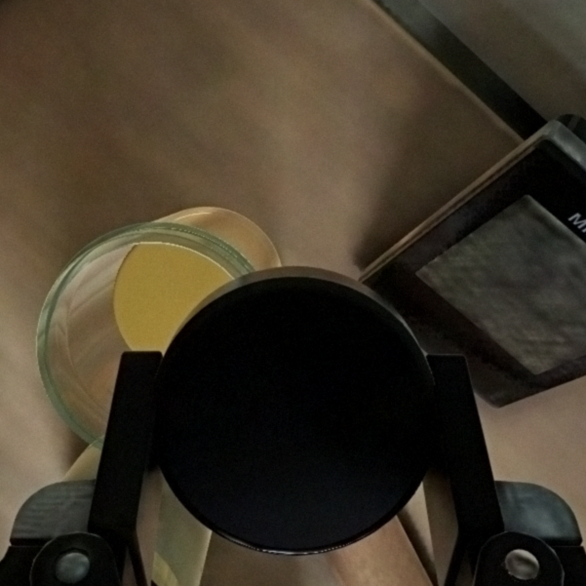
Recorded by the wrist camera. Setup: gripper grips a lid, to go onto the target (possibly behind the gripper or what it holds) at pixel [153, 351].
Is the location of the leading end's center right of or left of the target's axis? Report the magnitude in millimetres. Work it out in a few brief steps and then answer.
Leading end at (293, 400), target at (153, 351)
Gap along the axis ≈ 4.6 mm
Pushed straight on, it lands at (293, 394)
Its miss has a component of 139.9 px right
Scale that way ≈ 5.2 px/mm
Offset = 139.9 / 5.2 = 26.9 mm
Answer: 26.9 mm right
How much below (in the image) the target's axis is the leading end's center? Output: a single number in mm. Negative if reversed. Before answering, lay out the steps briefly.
Leading end at (293, 400), target at (153, 351)
Gap along the axis ≈ 4.6 mm
Pushed straight on, it lands at (293, 394)
Its miss has a component of 42.4 px down in the image
Scale that way ≈ 5.09 px/mm
Offset = 42.4 / 5.09 = 8.3 mm
Answer: 8.3
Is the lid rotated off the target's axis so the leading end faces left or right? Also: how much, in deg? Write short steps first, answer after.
Leading end at (293, 400)
10 mm back along its center line: (294, 416)
If it were straight, that would be at (293, 415)
The difference has a component of 0.5 px right
At about 5.69 px/mm, that's 0.5 / 5.69 = 0.1 mm
Its tail end leans asin(0.1 / 10) = 1° that way, so its leading end points left
Answer: 1 deg left
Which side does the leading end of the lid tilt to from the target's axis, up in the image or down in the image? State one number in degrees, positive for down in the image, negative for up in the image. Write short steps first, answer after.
Leading end at (293, 400)
10 mm back along its center line: (294, 416)
If it were straight, that would be at (293, 415)
The difference has a component of 1.0 px down in the image
At about 5.53 px/mm, that's 1.0 / 5.53 = 0.2 mm
Its tail end leans asin(0.2 / 10) = 1° that way, so its leading end points up in the image
Answer: -1
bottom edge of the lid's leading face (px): (293, 529)
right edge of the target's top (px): (274, 351)
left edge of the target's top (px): (33, 351)
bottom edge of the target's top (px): (156, 467)
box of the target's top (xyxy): [36, 233, 271, 464]
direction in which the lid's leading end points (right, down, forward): [0.00, -0.15, 0.99]
